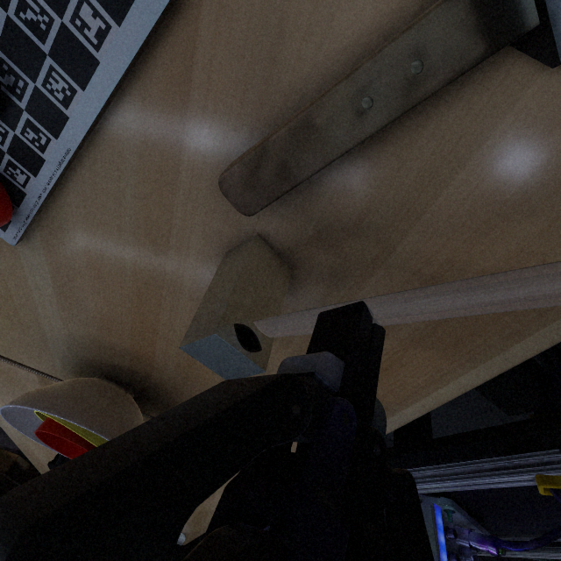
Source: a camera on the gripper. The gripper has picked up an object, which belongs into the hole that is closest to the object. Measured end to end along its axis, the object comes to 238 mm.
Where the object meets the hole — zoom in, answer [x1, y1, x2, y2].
[220, 260, 340, 380]
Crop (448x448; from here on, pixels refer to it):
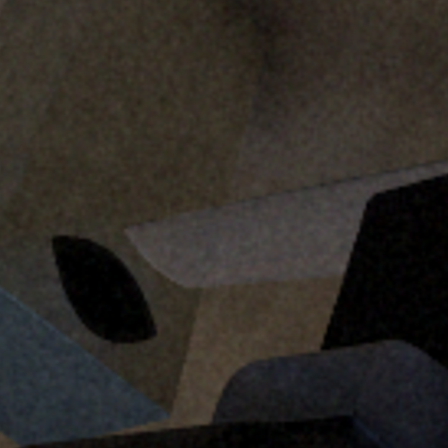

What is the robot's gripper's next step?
Tilt the object's back end 7° toward the top of the picture and 10° further from the camera, pivoting on its leading end. Move the object 2.0 mm toward the bottom of the picture and 8.5 mm nearer to the camera. Then slide it straight in.

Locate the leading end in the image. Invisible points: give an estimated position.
(155, 258)

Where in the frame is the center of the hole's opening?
(104, 292)

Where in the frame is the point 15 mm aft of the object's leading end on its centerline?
(226, 248)

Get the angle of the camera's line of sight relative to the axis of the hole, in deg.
46°

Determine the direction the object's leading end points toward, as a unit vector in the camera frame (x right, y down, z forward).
[-0.67, 0.20, 0.72]

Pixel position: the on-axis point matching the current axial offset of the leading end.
(120, 286)

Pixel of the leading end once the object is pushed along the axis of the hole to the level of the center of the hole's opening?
(138, 264)

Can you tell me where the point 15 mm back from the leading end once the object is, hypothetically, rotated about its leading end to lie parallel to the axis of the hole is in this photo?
(235, 230)

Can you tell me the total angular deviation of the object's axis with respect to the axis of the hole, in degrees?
12°
